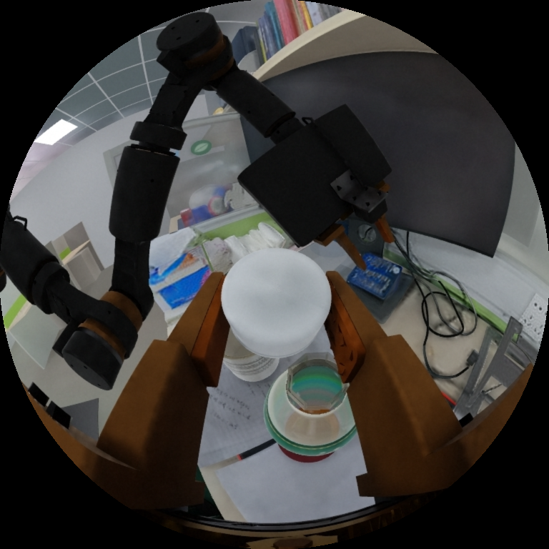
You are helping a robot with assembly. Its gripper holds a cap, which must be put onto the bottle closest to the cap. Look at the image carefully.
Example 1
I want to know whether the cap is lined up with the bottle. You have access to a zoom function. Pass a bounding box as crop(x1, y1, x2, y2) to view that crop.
crop(170, 220, 380, 430)
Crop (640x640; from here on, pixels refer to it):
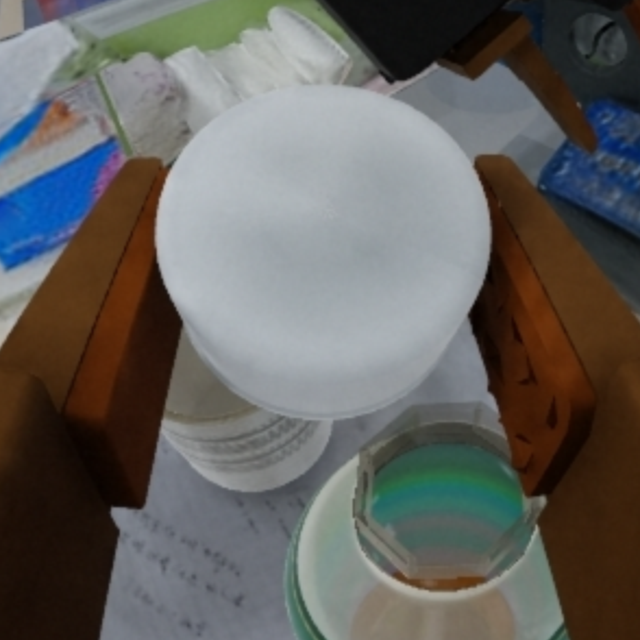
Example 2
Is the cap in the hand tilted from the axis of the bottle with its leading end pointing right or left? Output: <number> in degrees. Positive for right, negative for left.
-8
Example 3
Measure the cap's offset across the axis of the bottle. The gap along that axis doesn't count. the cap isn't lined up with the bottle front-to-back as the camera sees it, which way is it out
back, away from the camera
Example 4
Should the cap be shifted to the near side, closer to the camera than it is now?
Yes
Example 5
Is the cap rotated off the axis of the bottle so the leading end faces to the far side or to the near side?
far side
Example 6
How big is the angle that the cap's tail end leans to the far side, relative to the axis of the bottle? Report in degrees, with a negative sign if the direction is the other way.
-21
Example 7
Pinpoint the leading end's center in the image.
(321, 280)
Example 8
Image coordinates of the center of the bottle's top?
(448, 479)
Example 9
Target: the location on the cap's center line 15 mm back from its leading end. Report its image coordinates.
(324, 213)
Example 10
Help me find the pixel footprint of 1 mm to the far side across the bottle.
7.0
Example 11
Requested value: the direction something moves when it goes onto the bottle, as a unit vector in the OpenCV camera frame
[0.15, 0.80, 0.57]
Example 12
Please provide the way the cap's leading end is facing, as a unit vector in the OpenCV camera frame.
[-0.01, 0.56, 0.83]
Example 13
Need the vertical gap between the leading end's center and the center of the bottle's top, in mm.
25.9 mm
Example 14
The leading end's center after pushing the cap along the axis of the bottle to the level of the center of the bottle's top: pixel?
(349, 403)
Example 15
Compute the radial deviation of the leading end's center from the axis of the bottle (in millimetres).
18.2 mm
